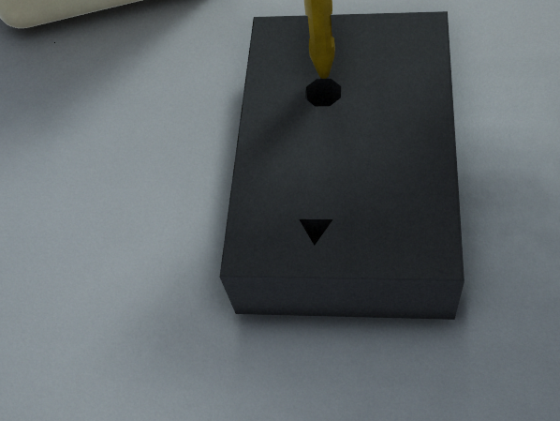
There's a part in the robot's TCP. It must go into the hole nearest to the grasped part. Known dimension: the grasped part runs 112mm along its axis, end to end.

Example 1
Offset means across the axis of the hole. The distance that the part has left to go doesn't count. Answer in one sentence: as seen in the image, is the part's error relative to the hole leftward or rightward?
Its error is rightward.
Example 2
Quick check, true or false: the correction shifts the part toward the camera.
True
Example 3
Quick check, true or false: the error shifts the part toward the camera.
False
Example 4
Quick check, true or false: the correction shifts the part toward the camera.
True
